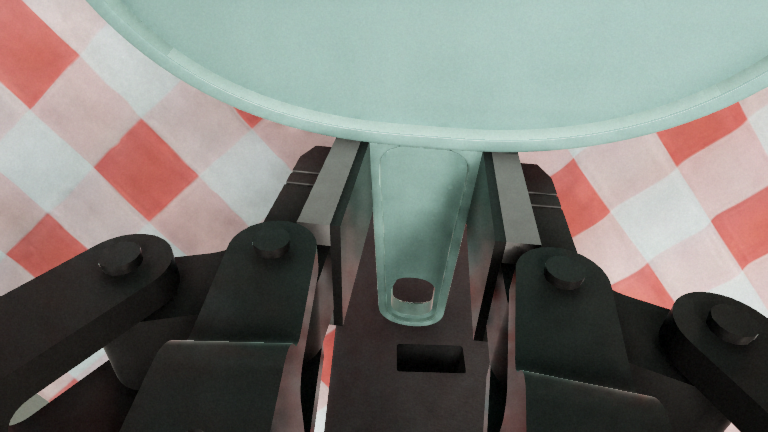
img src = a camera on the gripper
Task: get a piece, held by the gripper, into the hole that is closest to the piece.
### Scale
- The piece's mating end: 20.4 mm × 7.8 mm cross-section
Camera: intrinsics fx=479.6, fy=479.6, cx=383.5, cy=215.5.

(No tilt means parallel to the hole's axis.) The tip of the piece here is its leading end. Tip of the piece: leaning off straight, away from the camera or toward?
Away
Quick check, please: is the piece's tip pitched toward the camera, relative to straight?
No
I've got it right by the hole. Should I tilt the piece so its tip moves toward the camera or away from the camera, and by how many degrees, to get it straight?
Tip toward the camera, 11°
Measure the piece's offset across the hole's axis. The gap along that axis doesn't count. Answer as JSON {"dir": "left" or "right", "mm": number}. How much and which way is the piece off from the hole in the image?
{"dir": "left", "mm": 8.5}
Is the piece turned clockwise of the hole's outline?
Yes.
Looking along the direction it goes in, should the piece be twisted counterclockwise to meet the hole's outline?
Yes.
